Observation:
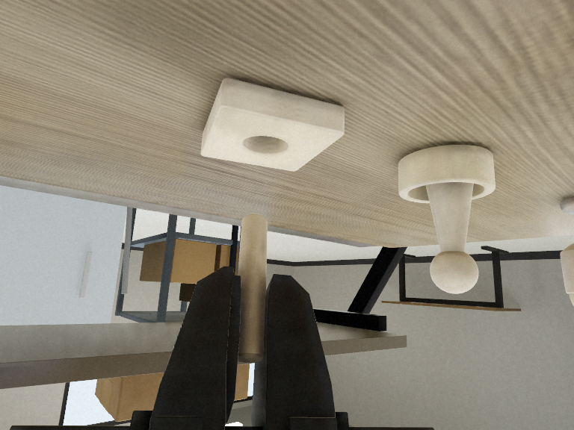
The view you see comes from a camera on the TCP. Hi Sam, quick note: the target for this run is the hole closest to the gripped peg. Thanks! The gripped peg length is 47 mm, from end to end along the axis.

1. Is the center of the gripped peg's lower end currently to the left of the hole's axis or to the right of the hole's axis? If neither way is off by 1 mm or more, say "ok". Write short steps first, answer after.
Leading end at (254, 220), hole at (265, 146)
Gap along the axis ≈ 29.8 mm
Pushed straight in, it lands at (260, 141)
Its miss has a component of 5.6 px to the left
Scale that way ≈ 2.67 px/mm
Offset = 5.6 / 2.67 = 2.1 mm
Final answer: Left
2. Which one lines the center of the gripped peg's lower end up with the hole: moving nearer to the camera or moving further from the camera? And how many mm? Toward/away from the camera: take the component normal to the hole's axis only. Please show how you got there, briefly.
Leading end at (254, 220), hole at (265, 146)
Gap along the axis ≈ 29.8 mm
Pushed straight in, it lands at (260, 141)
Its miss has a component of 4.4 px nearer to the camera
Scale that way ≈ 1.07 px/mm
Offset = 4.4 / 1.07 = 4.1 mm
Final answer: Further, 4.1 mm
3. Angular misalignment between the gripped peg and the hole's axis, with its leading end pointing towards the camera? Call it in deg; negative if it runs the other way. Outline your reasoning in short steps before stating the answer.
If it were straight, the gripped peg would be seen about 79° from end-on
It's seen about 54° from end-on
Its tail end leans 79 - 54 = 25° nearer to the camera, so its leading end points further from the camera
Final answer: -25
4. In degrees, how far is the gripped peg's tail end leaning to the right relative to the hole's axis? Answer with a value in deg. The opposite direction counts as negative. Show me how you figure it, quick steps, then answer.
Leading end at (254, 220)
30 mm back along its center line: (250, 301)
If it were straight, that would be at (248, 308)
The difference has a component of 2.1 px to the right
At about 3.17 px/mm, that's 2.1 / 3.17 = 0.7 mm
Its tail end leans asin(0.7 / 30) = 1° that way, so its leading end points to the left
Final answer: 1
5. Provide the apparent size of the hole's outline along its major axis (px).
46 px
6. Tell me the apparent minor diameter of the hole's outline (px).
18 px
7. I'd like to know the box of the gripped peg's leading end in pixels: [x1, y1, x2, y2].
[241, 212, 267, 227]
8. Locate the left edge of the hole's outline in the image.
(242, 144)
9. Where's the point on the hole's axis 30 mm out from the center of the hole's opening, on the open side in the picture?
(260, 223)
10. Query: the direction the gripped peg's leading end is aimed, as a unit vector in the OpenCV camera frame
[-0.02, -0.80, 0.60]
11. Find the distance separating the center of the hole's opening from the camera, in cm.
13.6 cm
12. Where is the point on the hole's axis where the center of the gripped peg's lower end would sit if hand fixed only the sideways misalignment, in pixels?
(260, 223)
